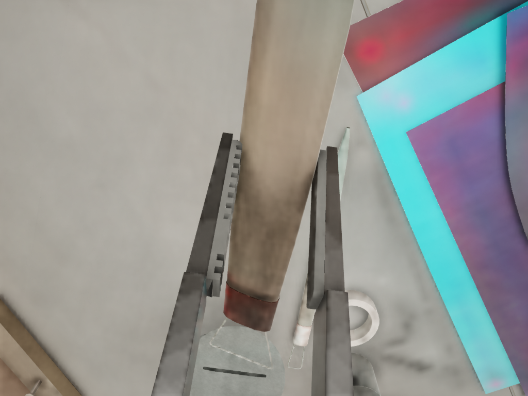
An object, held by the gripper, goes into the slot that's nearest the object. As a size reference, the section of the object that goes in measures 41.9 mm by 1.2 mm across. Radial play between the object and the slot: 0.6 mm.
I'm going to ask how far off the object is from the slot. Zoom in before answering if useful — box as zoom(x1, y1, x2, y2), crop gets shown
zoom(140, 176, 360, 396)
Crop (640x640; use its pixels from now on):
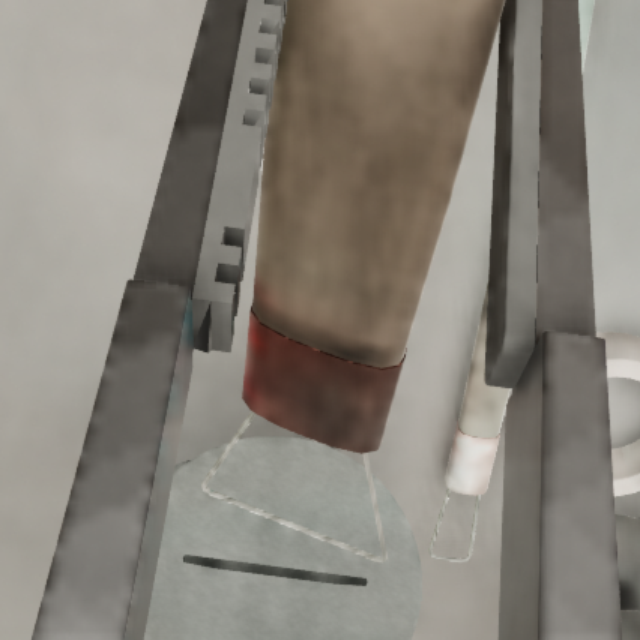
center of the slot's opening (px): [275, 571]
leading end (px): [292, 526]
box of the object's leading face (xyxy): [202, 488, 383, 565]
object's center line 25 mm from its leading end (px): [302, 472]
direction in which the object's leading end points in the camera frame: [-0.12, 0.68, 0.72]
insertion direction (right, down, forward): [-0.12, 0.69, 0.72]
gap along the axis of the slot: 3.40 cm
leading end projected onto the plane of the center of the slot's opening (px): [279, 591]
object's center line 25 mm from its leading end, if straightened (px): [302, 471]

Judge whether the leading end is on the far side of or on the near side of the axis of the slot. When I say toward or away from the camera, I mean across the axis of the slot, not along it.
near side

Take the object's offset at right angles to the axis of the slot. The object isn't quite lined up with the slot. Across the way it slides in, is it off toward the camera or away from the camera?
toward

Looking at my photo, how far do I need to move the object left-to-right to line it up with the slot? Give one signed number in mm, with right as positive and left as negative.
-1.9 mm

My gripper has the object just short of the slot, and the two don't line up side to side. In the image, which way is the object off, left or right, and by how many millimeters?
Right, 1.9 mm

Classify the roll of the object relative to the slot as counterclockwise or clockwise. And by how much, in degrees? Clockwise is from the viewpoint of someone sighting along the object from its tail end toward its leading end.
clockwise, 15 degrees

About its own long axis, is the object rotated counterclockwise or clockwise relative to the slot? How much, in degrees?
clockwise, 15 degrees

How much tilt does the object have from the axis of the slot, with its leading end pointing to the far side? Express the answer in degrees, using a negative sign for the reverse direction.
1
